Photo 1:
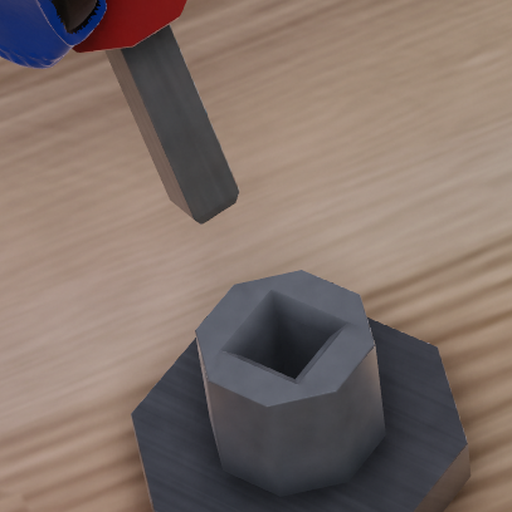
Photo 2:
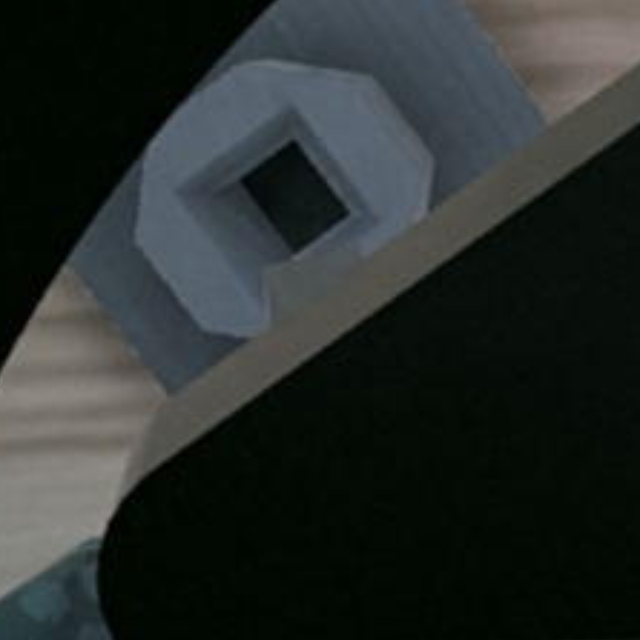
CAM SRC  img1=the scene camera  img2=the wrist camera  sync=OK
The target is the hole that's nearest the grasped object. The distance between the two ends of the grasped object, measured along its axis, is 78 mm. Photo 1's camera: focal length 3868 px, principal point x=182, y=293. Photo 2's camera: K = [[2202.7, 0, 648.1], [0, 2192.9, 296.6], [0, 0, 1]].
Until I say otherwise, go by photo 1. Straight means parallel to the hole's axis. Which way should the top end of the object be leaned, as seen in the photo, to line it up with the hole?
Right

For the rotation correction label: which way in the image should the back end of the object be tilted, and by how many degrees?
Right, 12°

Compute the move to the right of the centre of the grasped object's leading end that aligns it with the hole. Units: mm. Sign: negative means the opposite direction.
+8

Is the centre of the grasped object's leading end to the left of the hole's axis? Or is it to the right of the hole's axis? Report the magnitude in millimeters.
left, 8 mm

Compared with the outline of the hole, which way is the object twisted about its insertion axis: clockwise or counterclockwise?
It's twisted clockwise.

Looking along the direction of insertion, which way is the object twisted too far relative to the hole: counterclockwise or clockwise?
clockwise

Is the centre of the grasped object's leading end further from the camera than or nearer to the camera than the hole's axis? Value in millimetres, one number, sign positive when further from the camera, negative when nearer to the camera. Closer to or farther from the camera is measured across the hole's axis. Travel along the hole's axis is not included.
+3

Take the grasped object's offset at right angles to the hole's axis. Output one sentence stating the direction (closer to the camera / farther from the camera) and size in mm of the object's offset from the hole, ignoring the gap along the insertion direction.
The object is 3 mm farther from the camera.

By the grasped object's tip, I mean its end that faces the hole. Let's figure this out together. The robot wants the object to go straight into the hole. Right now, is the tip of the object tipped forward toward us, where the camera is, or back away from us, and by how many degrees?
Forward toward us, 11 degrees.

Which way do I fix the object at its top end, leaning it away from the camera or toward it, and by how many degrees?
Toward the camera, 11°

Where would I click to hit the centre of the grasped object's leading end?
x=209, y=206

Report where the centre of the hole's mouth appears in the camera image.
x=284, y=336

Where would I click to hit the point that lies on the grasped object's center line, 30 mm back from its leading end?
x=135, y=34

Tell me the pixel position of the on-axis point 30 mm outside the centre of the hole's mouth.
x=263, y=190

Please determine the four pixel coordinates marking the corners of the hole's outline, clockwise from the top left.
x=272, y=293, x=343, y=323, x=296, y=380, x=225, y=349

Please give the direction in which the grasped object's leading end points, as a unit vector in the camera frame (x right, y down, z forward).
[0.33, 0.75, 0.58]

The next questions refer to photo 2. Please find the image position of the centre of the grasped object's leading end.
x=322, y=291

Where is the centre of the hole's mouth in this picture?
x=277, y=206

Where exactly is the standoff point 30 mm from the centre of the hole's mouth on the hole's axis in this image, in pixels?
x=225, y=239

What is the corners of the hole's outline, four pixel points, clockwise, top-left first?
x=180, y=191, x=291, y=111, x=373, y=221, x=264, y=301

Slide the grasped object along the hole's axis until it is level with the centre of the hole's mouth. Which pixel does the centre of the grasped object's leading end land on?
x=354, y=256

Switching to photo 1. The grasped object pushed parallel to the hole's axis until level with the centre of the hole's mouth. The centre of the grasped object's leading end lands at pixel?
x=229, y=330

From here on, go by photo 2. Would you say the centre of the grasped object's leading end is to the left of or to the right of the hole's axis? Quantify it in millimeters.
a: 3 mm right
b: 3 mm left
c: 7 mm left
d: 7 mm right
d

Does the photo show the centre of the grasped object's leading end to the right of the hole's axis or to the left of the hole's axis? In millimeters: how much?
right, 7 mm

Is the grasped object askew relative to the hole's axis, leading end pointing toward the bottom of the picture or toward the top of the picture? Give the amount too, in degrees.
up, 13°

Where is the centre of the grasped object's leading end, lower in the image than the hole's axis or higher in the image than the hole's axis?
lower
